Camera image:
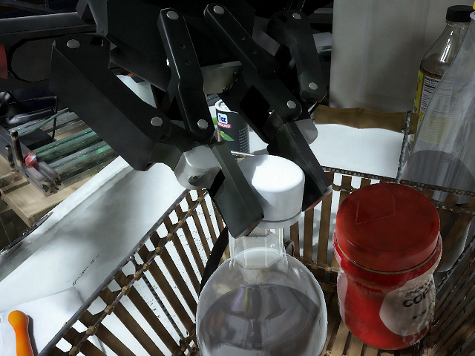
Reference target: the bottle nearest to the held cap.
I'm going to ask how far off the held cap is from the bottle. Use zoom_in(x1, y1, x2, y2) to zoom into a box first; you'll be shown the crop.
zoom_in(210, 150, 350, 290)
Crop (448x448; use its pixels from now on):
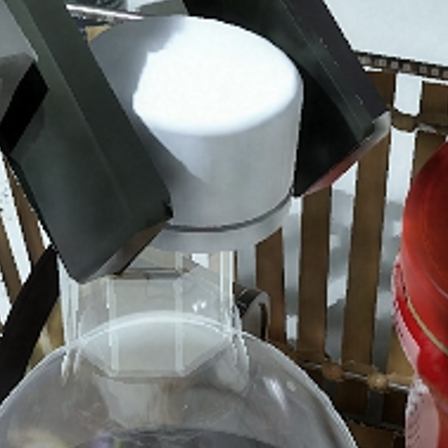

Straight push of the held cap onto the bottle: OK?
No. Tilt the held cap's upper end 7° to the left, pivoting on its bottom. Move the held cap 4.9 mm to the left and 0.8 mm toward the viewer. Then guide it straight on.

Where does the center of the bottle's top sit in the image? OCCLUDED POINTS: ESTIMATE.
[146, 230]

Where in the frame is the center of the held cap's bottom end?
[178, 187]

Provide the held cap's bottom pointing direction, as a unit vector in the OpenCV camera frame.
[-0.07, 0.85, 0.52]

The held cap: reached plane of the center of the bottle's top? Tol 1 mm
no

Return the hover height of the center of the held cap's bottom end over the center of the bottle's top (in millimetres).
6.7 mm

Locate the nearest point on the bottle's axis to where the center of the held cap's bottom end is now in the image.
[144, 192]

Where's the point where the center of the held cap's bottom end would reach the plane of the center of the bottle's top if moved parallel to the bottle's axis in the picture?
[180, 225]
